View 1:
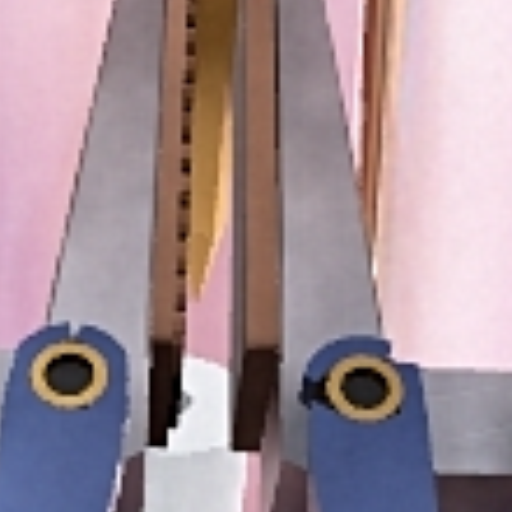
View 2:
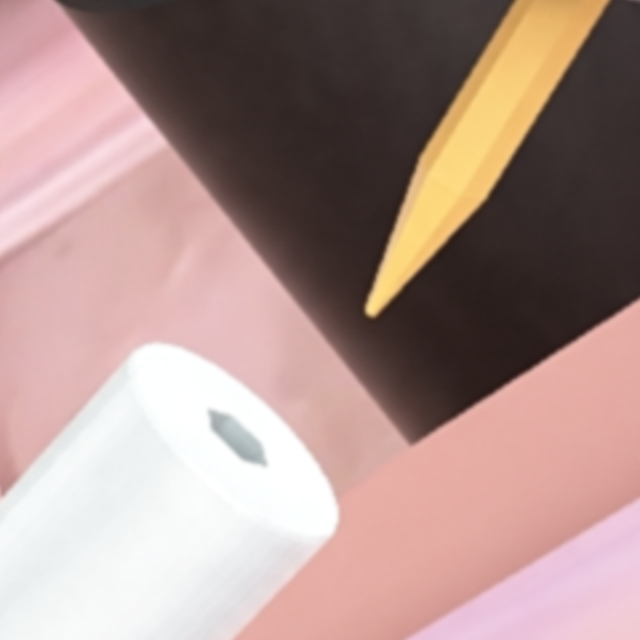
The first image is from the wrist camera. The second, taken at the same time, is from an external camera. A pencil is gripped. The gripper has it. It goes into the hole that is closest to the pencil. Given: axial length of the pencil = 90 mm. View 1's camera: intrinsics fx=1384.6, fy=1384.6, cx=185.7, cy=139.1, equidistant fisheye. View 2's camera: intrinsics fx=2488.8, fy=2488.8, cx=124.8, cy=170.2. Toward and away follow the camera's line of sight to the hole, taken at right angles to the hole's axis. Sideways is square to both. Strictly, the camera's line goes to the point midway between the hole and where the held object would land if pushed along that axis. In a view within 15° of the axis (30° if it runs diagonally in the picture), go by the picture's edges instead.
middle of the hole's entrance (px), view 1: [169, 399]
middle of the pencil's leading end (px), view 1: [195, 299]
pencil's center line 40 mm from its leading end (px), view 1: [213, 53]
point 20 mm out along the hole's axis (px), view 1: [176, 280]
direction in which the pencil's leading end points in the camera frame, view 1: [-0.05, 0.80, 0.60]
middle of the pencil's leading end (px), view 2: [369, 313]
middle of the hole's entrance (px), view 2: [237, 437]
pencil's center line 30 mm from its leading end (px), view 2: [552, 16]
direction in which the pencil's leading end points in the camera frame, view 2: [-0.46, 0.82, 0.35]
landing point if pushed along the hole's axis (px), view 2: [239, 453]
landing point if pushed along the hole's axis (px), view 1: [188, 401]
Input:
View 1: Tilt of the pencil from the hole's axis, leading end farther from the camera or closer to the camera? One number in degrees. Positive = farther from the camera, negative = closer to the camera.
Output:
12
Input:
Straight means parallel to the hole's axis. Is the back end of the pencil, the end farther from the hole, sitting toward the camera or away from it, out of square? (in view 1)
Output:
Toward the camera
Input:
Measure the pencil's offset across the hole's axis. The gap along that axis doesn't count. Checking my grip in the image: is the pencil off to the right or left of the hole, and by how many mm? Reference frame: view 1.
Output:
Right, 3 mm
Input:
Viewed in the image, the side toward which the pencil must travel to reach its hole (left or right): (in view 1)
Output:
Left
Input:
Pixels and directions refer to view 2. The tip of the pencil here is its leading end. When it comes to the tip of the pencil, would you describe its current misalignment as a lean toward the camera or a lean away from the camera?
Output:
Away
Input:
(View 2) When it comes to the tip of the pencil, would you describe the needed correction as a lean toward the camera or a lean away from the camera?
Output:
Toward
